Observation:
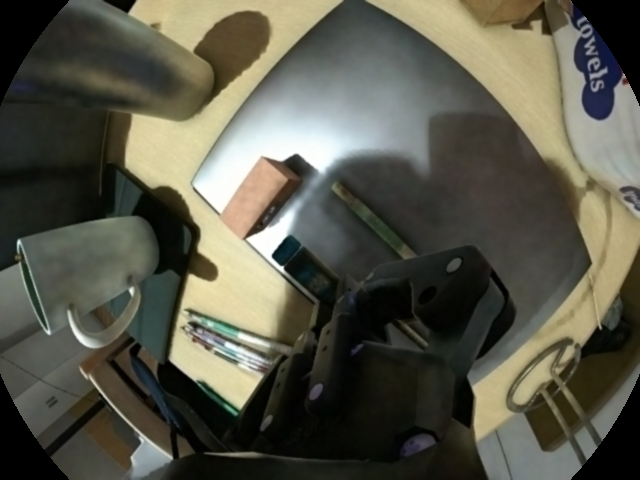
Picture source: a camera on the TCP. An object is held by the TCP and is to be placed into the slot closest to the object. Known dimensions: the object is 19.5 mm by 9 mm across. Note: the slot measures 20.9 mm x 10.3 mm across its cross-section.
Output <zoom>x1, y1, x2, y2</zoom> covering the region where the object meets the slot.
<zoom>180, 160, 350, 330</zoom>
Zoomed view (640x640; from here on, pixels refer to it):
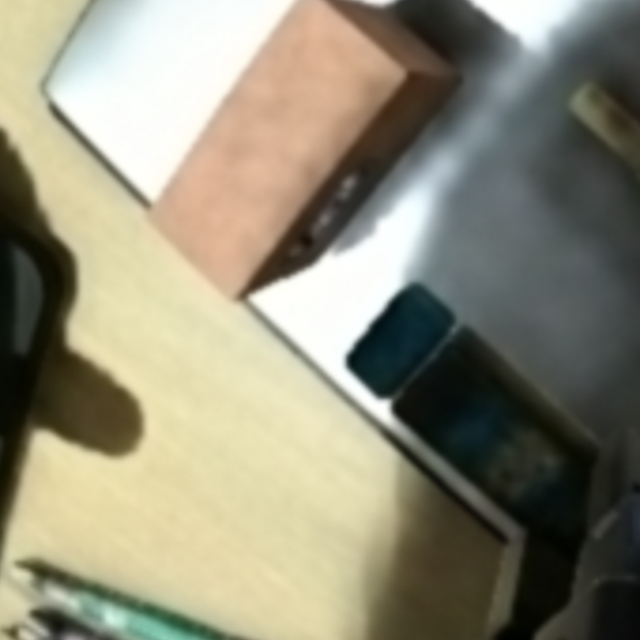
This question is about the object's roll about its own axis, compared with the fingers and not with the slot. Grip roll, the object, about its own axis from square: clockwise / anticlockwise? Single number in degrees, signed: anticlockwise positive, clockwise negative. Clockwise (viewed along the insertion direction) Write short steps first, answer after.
Across its leading end, its midline runs from (344, 356) to (407, 281)
Square in the fingers, that would run from (341, 359) to (410, 278)
So it's rolled about 10° anticlockwise
So: 10
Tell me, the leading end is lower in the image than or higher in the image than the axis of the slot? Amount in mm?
8.3 mm lower
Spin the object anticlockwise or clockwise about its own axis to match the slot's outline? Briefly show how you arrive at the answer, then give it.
Across its leading end, its midline runs from (344, 356) to (407, 281)
Matched to the slot, that would run from (342, 358) to (409, 279)
So it's rolled about 6° anticlockwise
So: Clockwise
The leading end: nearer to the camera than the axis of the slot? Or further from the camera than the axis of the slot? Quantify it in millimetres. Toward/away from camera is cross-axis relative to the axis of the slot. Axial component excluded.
Hard to tell from this view: somewhere between 21.0 mm nearer and 7.0 mm nearer. I'd look again from closer, or from another side.
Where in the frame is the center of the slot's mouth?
(328, 212)
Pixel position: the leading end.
(375, 319)
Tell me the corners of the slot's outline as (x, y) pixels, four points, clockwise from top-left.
(352, 171), (372, 167), (307, 250), (284, 259)
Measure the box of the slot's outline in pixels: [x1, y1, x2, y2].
[284, 167, 372, 259]
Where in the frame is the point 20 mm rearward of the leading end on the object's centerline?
(462, 399)
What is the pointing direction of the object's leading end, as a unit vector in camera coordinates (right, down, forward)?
[-0.74, -0.67, -0.03]
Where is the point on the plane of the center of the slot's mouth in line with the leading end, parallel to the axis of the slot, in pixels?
(288, 240)
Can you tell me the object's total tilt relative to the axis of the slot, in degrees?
1
